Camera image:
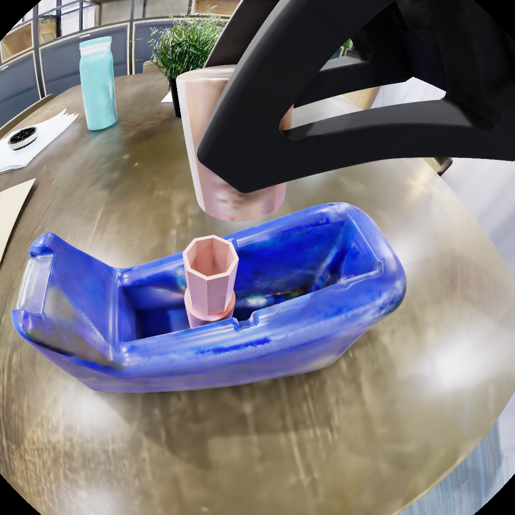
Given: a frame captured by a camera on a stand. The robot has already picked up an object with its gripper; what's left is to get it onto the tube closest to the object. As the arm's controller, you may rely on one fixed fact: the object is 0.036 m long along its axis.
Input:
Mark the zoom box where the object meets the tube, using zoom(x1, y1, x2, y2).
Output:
zoom(140, 160, 320, 340)
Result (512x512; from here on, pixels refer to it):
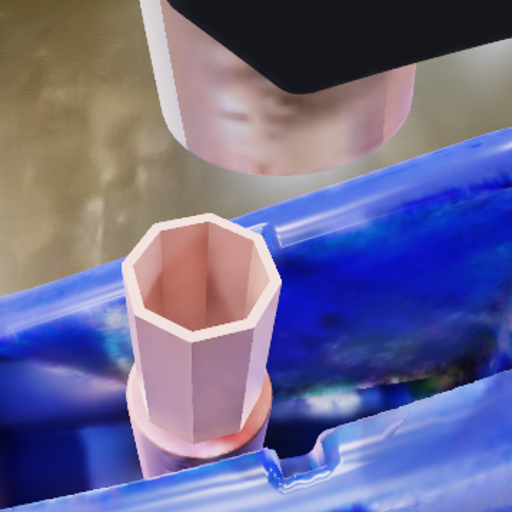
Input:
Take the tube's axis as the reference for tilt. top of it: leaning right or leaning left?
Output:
left
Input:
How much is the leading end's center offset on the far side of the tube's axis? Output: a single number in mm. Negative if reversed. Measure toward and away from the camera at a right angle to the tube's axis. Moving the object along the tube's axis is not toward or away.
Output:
+4.6
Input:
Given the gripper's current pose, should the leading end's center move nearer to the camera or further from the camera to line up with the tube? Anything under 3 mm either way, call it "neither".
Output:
Nearer
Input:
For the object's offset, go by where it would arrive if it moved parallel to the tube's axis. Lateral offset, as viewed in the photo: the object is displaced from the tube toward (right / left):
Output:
Right
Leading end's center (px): (286, 93)
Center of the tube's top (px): (201, 273)
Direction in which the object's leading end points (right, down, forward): [-0.01, 0.60, 0.80]
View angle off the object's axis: 53°
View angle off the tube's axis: 37°
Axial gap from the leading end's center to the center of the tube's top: 26.1 mm
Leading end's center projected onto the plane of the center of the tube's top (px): (262, 250)
